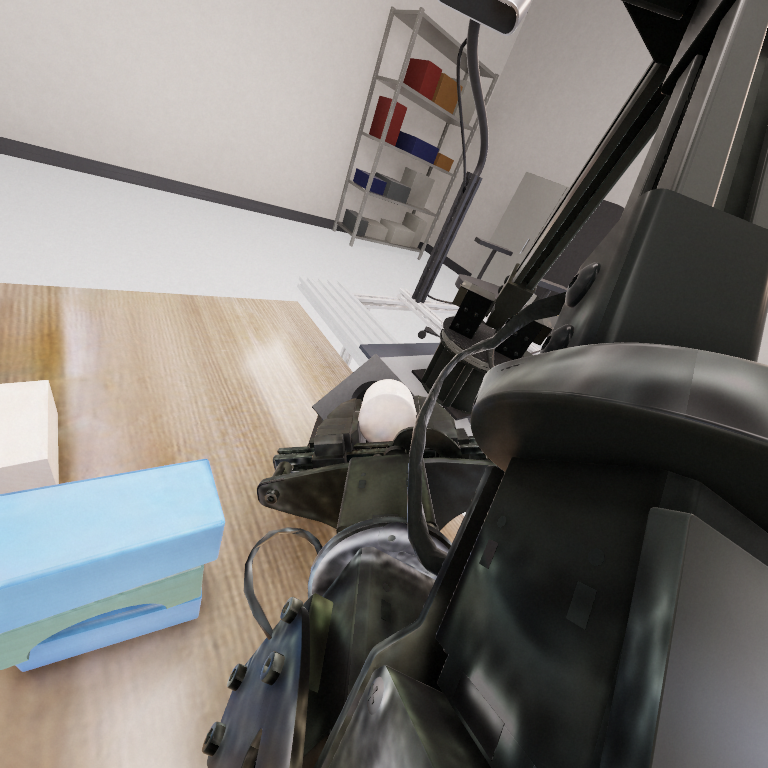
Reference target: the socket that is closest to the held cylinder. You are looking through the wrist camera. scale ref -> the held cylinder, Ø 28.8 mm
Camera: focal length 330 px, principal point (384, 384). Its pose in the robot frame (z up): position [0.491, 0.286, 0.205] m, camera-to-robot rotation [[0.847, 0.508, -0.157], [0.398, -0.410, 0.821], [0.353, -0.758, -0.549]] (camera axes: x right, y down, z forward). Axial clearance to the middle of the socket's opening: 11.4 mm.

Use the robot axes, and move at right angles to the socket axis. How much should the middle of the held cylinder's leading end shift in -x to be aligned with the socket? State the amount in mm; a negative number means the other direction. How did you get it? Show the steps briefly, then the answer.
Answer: Move right ≈ -8.2 mm, along [0.85, 0.38, 0.37]
Move down in the image ≈ -1.8 mm, along [0.53, -0.61, -0.59]
x: -8.2 × 0.85 + -1.8 × 0.53 = -7.9 mm
So: 7.9

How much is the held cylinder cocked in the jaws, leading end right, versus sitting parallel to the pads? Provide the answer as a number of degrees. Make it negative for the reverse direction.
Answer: 0

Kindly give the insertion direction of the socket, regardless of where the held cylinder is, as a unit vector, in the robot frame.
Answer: [0.00, 0.69, -0.72]

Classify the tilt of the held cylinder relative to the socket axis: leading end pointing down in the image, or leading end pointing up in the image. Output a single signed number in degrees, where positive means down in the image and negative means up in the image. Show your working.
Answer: Leading end at (388, 403)
30 mm back along its center line: (387, 421)
If it were straight, that would be at (387, 390)
The difference has a component of 29.1 px down in the image
At about 2.03 px/mm, that's 29.1 / 2.03 = 14.3 mm
Its tail end leans asin(14.3 / 30) = 28° that way, so its leading end points up in the image
So: -28

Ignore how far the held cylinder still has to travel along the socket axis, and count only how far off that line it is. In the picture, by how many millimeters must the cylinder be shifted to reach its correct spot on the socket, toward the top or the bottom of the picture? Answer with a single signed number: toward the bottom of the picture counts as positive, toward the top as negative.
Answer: -1.8 mm

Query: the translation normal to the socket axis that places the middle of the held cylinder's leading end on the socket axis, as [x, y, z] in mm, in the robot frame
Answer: [-8.0, -2.0, -2.0]
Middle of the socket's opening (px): (374, 404)
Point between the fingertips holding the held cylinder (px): (388, 415)
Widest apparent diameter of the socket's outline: 49 px
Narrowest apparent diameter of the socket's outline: 48 px
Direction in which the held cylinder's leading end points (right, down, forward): [0.02, -0.23, 0.97]
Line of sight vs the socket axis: 12 degrees
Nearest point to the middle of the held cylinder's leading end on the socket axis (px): (373, 400)
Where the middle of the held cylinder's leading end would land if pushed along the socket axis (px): (388, 407)
